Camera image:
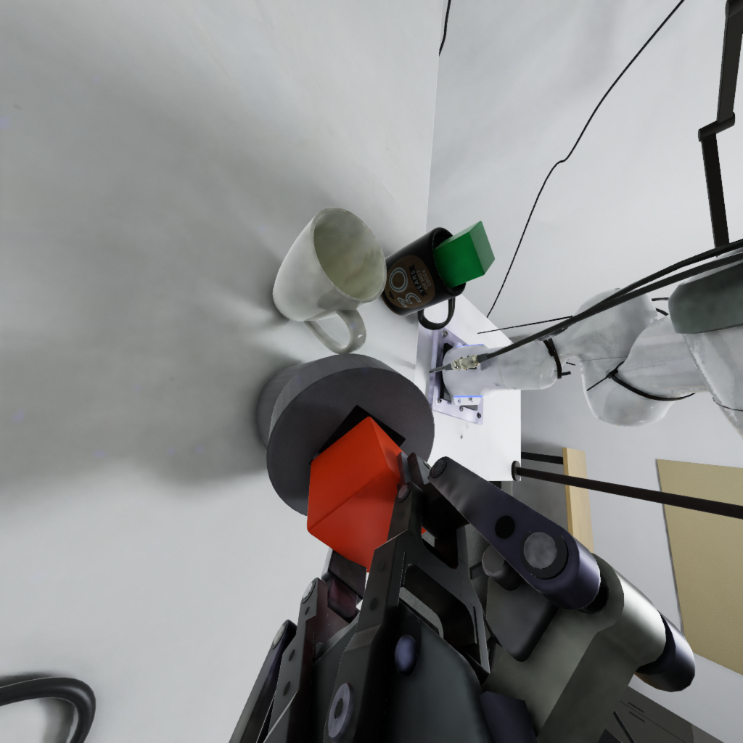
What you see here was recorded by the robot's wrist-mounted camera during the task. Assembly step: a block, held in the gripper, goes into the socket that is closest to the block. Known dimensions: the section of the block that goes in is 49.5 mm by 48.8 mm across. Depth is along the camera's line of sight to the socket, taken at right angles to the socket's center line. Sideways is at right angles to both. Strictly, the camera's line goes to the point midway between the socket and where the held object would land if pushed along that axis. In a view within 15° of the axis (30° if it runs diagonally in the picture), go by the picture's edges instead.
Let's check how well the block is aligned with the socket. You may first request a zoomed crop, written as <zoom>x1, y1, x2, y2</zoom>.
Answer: <zoom>290, 360, 500, 570</zoom>
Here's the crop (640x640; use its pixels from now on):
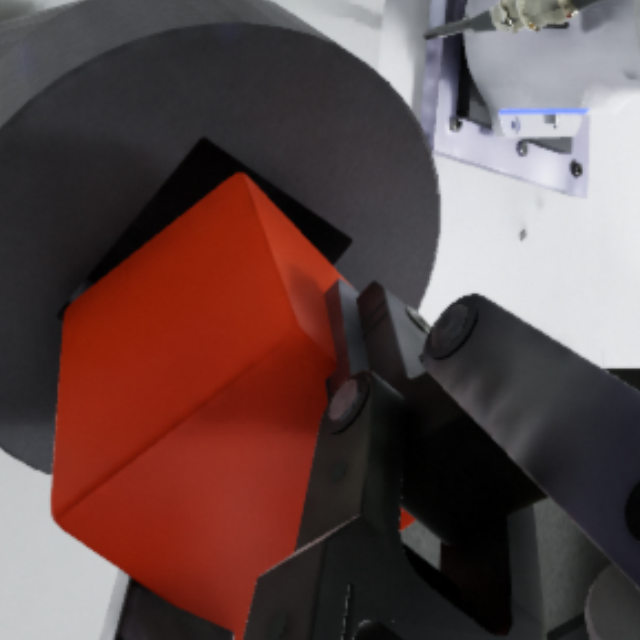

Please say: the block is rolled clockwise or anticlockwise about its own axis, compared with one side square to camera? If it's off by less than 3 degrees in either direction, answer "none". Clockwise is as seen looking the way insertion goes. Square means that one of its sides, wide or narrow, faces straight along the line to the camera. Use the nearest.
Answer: anticlockwise

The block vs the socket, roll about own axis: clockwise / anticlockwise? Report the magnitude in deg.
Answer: 10 degrees clockwise

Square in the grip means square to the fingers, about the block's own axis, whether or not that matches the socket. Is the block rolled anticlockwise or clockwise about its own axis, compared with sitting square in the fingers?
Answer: clockwise

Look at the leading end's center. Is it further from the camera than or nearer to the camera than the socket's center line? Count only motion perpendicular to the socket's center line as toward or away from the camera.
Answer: further

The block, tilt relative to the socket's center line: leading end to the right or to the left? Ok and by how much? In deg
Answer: 8 degrees right

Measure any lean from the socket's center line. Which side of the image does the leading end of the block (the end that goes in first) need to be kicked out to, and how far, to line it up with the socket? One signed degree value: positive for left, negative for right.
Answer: 8°

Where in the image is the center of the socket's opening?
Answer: [213, 276]

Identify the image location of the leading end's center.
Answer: [220, 303]

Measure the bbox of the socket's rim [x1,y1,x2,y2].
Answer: [54, 135, 354, 400]

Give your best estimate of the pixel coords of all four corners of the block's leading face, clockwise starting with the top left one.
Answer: [62, 307], [239, 166], [365, 300], [203, 425]

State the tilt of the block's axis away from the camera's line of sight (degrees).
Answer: 39

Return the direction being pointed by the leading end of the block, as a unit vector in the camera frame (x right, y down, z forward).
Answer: [-0.18, -0.31, 0.93]

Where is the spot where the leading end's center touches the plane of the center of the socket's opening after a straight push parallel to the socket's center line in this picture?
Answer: [211, 284]

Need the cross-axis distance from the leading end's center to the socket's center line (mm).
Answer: 2
